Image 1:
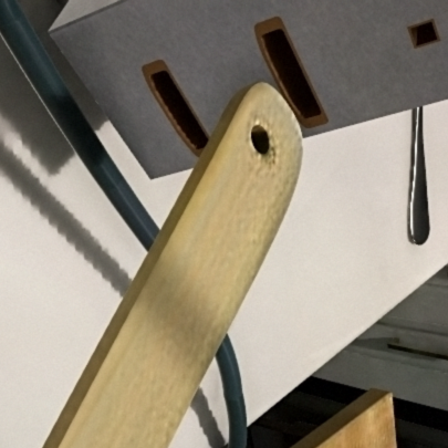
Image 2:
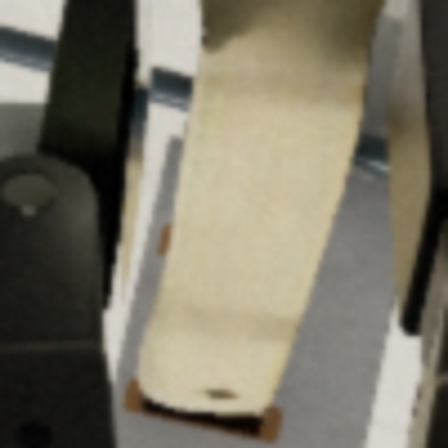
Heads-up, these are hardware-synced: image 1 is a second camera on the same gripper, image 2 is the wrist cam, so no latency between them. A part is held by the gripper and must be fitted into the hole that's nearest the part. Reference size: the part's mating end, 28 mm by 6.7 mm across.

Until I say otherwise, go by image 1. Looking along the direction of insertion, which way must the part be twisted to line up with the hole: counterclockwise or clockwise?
clockwise
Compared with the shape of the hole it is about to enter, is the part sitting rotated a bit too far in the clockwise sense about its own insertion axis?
No
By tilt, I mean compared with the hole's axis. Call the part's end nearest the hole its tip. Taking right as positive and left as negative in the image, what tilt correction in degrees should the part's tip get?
-8°
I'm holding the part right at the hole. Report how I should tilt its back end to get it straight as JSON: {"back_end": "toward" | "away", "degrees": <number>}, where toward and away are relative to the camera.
{"back_end": "toward", "degrees": 5}
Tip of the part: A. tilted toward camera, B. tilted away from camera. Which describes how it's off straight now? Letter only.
A
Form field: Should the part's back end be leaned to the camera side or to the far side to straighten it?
The back end should be leaned 5° to the camera side.
